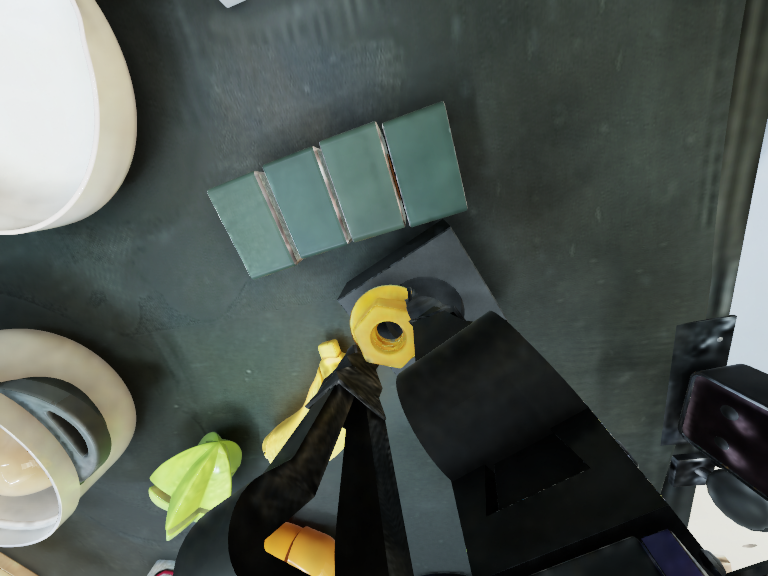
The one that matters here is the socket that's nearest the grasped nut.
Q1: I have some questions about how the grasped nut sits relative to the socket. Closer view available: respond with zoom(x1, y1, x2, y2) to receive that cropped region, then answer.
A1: zoom(310, 190, 520, 400)
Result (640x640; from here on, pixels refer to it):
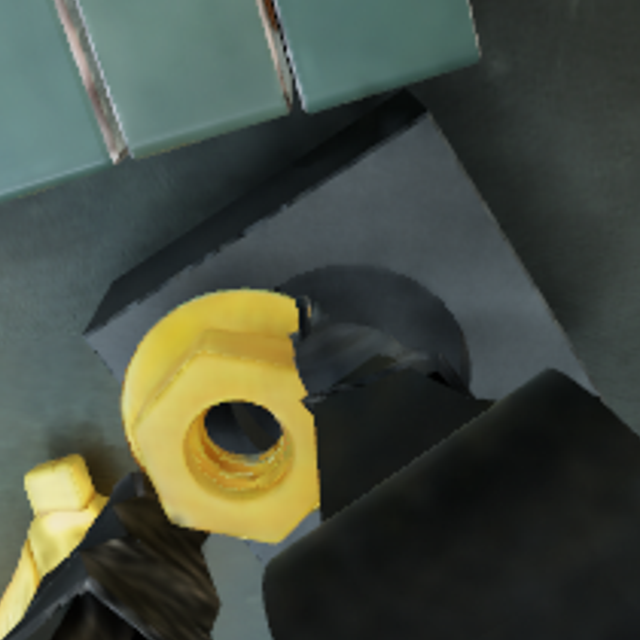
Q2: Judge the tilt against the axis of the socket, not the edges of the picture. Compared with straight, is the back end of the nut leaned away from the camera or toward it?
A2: Toward the camera
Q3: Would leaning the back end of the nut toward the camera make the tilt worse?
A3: Yes
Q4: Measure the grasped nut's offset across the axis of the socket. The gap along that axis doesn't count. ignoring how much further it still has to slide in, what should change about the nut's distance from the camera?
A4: make it farther
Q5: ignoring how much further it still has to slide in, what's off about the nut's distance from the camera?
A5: it's too close
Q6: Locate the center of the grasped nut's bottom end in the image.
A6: (246, 410)
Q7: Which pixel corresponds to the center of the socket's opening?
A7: (347, 379)
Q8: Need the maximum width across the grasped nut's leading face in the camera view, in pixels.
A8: 253 px
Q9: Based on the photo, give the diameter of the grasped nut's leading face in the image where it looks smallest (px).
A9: 231 px
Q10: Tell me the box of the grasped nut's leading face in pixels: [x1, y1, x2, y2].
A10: [123, 289, 374, 522]
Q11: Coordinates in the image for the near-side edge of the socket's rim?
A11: (346, 264)
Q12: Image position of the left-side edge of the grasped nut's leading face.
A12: (122, 411)
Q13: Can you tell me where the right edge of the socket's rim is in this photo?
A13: (471, 376)
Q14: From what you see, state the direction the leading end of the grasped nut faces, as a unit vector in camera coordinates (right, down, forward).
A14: [0.10, -0.28, 0.95]
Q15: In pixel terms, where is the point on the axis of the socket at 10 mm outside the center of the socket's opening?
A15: (352, 410)
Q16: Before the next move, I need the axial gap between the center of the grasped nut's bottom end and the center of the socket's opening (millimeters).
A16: 12 mm
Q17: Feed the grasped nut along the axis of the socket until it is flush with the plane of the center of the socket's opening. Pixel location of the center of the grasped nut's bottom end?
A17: (250, 371)
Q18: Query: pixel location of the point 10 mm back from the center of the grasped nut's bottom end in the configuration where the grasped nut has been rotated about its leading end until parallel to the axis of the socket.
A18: (243, 447)
